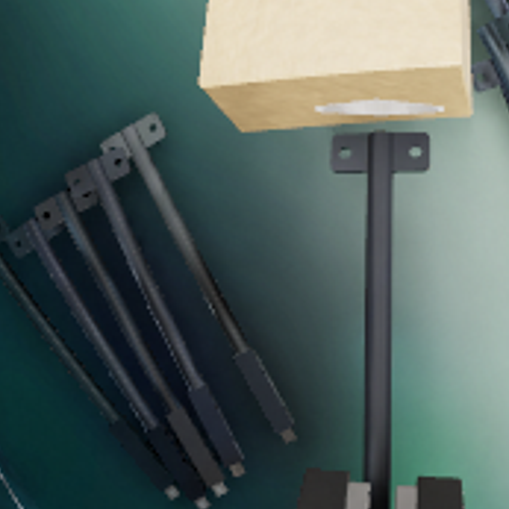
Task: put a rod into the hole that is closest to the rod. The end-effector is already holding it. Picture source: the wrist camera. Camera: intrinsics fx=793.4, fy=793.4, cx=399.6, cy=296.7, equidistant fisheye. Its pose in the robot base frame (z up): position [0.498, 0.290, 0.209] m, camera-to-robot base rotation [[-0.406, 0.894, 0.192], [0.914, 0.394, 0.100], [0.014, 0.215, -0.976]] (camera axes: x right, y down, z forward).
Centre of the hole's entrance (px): [379, 107]
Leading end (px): [380, 133]
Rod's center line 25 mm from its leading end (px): [378, 266]
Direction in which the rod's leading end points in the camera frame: [0.01, -0.98, 0.18]
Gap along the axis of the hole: 4 mm
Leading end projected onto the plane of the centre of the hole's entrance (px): [380, 115]

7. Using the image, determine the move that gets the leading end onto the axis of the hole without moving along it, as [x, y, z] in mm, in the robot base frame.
[-1.2, -0.8, 3.3]

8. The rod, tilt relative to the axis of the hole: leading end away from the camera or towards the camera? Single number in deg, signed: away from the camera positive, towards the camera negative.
-1

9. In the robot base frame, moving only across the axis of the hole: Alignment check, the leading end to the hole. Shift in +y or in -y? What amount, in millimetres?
1 mm -y

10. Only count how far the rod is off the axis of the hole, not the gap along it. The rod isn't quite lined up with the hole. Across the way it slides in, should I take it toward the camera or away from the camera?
toward

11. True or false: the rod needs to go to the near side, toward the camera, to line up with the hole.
True

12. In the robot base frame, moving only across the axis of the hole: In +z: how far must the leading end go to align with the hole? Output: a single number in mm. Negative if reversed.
3
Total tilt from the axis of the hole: 1°
